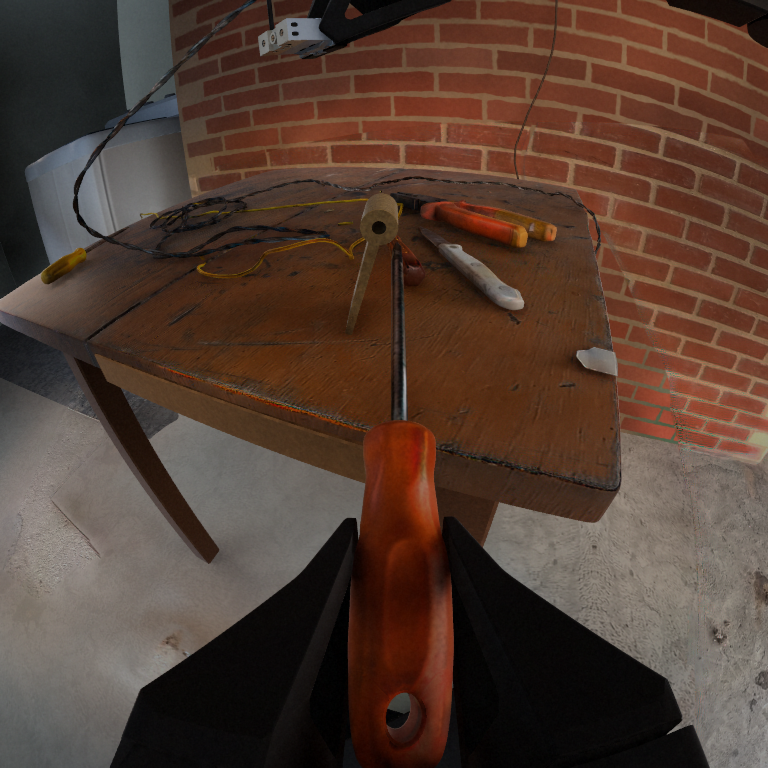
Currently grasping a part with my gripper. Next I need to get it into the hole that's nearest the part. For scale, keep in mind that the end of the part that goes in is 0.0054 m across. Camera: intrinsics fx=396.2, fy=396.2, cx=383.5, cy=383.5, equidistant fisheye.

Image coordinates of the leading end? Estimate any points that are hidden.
(396, 242)
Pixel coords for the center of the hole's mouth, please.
(378, 227)
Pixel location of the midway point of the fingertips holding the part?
(400, 534)
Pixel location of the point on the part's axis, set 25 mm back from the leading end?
(397, 272)
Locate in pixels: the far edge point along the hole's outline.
(378, 234)
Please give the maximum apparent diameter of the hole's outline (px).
14 px
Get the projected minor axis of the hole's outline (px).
13 px
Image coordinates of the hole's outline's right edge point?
(386, 228)
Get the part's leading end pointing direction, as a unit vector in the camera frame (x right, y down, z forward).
[0.01, -0.79, 0.61]
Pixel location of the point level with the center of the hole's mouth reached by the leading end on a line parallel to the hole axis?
(396, 240)
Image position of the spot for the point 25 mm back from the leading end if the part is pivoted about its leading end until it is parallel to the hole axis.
(396, 260)
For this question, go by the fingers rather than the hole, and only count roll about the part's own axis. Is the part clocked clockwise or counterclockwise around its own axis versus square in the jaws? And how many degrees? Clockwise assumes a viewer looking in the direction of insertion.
Clockwise, 23°
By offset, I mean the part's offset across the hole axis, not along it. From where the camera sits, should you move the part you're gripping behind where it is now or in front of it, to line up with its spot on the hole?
In front
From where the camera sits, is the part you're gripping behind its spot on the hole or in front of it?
Behind
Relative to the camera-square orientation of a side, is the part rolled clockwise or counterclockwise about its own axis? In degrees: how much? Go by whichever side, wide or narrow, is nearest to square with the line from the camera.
Clockwise, 23°
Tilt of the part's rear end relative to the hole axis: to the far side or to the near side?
Far side
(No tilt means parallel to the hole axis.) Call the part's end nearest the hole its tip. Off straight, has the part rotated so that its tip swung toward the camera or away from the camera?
Toward the camera
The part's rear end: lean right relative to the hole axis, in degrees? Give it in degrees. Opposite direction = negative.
1
